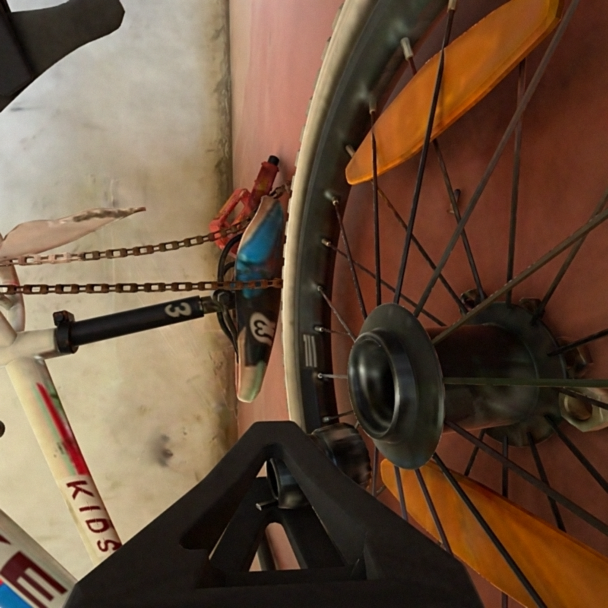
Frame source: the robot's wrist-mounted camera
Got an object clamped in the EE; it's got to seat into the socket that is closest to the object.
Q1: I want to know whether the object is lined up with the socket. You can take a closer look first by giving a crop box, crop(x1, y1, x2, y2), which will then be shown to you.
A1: crop(120, 248, 480, 608)
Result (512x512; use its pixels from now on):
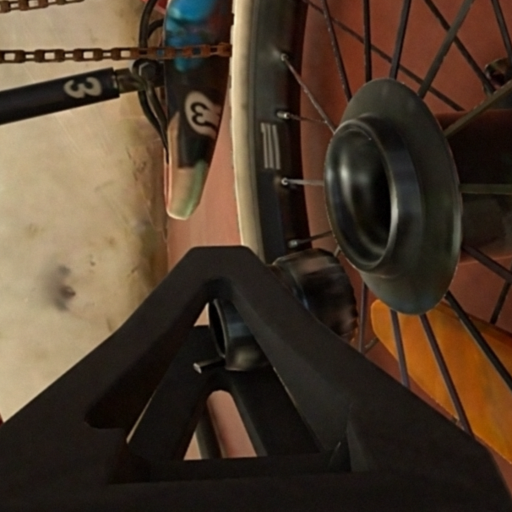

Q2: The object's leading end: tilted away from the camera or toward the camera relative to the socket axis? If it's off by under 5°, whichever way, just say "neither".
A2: neither

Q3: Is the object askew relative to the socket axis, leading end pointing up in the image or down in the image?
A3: Up

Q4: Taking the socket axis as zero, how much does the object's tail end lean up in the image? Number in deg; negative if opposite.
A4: -6

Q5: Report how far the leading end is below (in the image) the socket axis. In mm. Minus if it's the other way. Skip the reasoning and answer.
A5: 22.8

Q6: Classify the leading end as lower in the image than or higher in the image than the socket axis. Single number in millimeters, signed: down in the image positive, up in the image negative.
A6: 22.8

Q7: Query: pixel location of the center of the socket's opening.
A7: [354, 195]

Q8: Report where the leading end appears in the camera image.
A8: [336, 294]

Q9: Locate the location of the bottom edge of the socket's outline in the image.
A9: [365, 266]

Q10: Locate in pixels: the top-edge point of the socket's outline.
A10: [342, 129]

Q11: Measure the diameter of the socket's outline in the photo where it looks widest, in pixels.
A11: 139 px

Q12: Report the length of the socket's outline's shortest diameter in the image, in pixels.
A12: 62 px

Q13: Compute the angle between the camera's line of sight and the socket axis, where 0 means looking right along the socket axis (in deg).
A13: 63°

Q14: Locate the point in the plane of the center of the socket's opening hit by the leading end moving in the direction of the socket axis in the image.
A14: [360, 290]

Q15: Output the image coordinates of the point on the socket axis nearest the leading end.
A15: [330, 198]
